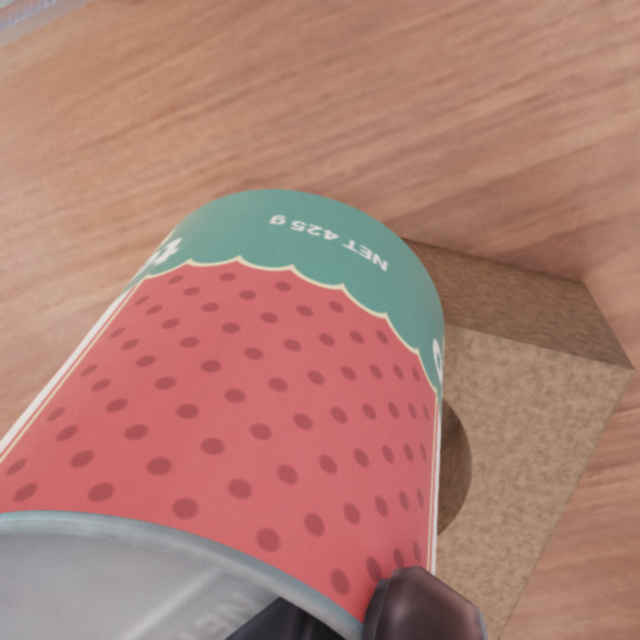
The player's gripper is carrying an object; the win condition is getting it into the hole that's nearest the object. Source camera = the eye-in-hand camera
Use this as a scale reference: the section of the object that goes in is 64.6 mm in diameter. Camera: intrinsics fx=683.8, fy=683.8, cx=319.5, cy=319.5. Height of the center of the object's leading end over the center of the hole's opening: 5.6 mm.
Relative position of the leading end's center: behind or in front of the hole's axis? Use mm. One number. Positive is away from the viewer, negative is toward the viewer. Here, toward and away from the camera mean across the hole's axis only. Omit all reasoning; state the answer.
-38
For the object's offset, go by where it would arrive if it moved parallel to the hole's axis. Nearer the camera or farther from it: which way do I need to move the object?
Farther from it.
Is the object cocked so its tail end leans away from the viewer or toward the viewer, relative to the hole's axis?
Away
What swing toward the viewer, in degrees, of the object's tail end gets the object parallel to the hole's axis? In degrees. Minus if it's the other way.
7
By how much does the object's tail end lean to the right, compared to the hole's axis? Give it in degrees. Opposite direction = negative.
-2
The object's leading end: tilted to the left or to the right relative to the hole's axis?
Right
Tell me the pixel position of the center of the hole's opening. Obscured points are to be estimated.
(336, 466)
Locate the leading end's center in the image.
(292, 327)
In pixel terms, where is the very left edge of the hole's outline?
(207, 438)
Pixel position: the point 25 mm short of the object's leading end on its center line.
(264, 402)
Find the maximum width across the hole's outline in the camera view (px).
267
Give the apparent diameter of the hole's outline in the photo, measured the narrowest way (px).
210
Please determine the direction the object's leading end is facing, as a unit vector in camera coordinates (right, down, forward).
[0.17, -0.54, 0.82]
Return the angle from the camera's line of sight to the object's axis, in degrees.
36
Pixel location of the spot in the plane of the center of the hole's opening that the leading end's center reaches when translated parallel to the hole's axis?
(295, 316)
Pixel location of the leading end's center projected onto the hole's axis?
(334, 481)
